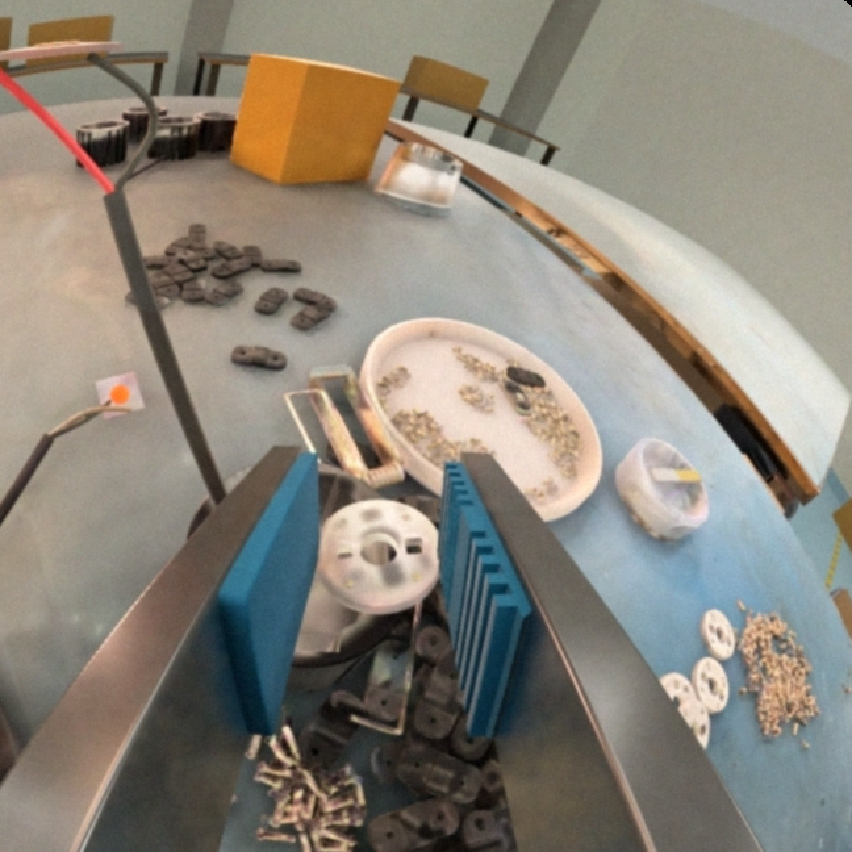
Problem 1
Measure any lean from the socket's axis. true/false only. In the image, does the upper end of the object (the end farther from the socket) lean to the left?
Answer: true

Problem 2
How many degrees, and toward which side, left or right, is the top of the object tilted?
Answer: 16 degrees, left

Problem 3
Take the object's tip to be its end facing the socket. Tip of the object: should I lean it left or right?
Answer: Left.

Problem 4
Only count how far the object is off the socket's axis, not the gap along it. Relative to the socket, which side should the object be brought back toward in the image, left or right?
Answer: Left

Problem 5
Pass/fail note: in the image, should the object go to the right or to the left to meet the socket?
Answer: To the left

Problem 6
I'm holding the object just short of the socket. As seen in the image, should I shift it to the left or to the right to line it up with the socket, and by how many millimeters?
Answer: To the left, 14.6 mm
